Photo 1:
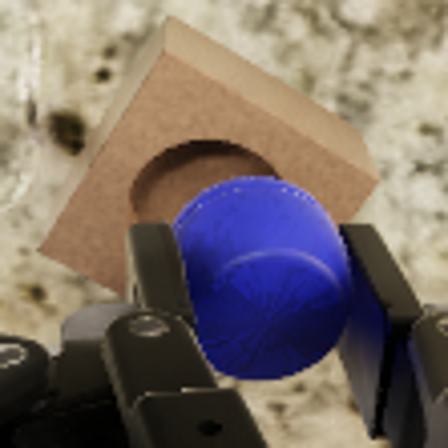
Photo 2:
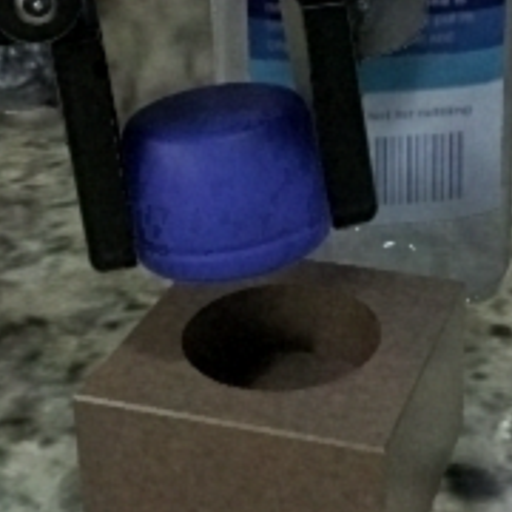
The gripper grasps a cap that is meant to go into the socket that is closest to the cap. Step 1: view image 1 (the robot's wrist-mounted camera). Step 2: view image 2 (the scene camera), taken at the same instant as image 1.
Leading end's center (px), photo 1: (249, 246)
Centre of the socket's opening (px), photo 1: (208, 216)
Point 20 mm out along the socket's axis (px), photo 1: (209, 261)
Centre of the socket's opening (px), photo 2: (282, 333)
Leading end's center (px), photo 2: (236, 245)
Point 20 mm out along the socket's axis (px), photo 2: (278, 223)
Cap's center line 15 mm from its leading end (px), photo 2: (222, 155)
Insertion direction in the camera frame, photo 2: [-0.01, 0.93, 0.36]
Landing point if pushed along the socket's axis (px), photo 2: (241, 347)
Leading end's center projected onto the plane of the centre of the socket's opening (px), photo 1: (244, 205)

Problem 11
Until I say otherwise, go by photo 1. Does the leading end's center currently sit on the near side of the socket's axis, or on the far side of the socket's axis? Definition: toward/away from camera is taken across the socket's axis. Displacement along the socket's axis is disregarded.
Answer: Near side

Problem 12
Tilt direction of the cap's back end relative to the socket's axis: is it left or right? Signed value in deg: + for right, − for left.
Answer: 5

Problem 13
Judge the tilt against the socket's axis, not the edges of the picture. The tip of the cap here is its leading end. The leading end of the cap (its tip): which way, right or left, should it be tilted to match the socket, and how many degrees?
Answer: Right, 5°

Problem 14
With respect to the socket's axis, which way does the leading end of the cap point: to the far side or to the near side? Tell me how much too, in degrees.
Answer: 5° to the near side

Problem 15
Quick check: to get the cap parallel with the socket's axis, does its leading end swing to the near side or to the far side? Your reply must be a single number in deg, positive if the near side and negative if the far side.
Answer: -5
